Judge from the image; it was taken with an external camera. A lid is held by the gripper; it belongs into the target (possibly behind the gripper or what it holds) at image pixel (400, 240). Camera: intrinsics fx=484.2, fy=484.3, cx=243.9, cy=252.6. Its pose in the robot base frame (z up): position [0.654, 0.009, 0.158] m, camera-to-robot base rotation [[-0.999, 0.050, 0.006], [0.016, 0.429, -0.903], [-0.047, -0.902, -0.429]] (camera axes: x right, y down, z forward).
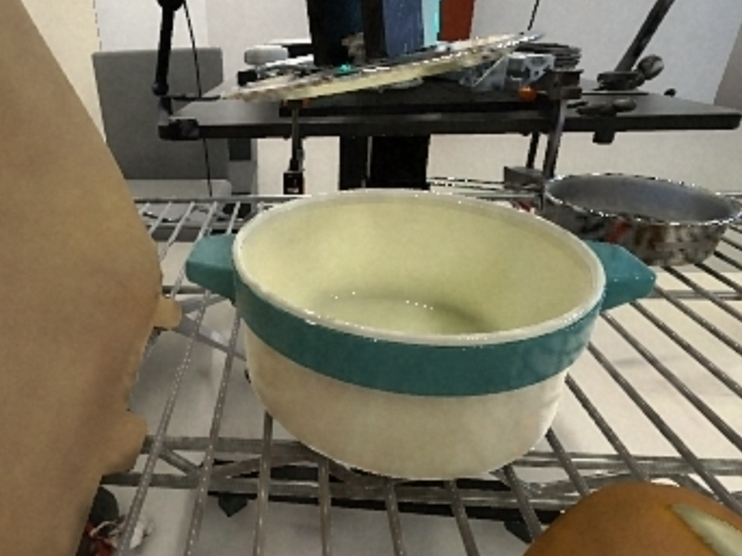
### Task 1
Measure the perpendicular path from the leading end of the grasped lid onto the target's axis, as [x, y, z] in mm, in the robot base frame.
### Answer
[-13.9, 5.6, 0.0]
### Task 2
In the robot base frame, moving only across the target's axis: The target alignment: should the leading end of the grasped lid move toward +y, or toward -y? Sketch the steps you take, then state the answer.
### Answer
Move to the right ≈ 14.9 mm, along [-0.96, 0.29, 0.00]
Move away from the viewer ≈ -1.3 mm, along [-0.29, -0.96, 0.00]
y: 14.9 × 0.29 + -1.3 × -0.96 = 5.6 mm
Final answer: +y
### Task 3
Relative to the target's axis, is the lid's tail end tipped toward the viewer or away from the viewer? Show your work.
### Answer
If it were straight, the lid would be seen about 84° from end-on
It's seen about 87° from end-on
Its tail end leans 87 - 84 = 3° away from the viewer, so its lower end points toward the viewer
Final answer: Away
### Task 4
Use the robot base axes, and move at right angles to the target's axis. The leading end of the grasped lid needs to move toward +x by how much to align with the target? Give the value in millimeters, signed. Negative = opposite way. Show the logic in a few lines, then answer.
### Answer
Move to the right ≈ 14.9 mm, along [-0.96, 0.29, 0.00]
Move away from the viewer ≈ -1.3 mm, along [-0.29, -0.96, 0.00]
x: 14.9 × -0.96 + -1.3 × -0.29 = -13.9 mm
Final answer: -13.9
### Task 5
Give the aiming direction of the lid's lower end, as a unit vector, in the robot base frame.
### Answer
[-0.14, 0.08, -0.99]
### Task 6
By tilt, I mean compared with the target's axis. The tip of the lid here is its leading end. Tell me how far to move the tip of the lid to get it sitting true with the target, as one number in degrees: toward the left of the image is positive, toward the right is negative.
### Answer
9°
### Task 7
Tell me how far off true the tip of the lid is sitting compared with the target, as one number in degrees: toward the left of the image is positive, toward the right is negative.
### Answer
-9°
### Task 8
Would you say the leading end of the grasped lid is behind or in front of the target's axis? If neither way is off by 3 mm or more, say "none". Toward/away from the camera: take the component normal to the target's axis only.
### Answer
none
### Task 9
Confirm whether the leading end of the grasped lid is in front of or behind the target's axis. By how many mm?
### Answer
1.3 mm behind
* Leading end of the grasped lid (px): (369, 76)
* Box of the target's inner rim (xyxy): [238, 189, 595, 334]
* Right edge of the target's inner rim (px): (587, 252)
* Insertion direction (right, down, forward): [0.05, 0.90, 0.43]
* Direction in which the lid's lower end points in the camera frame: [0.19, 0.92, 0.35]
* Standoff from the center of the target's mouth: 57.7 mm
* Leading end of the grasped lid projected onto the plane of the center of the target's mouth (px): (359, 236)
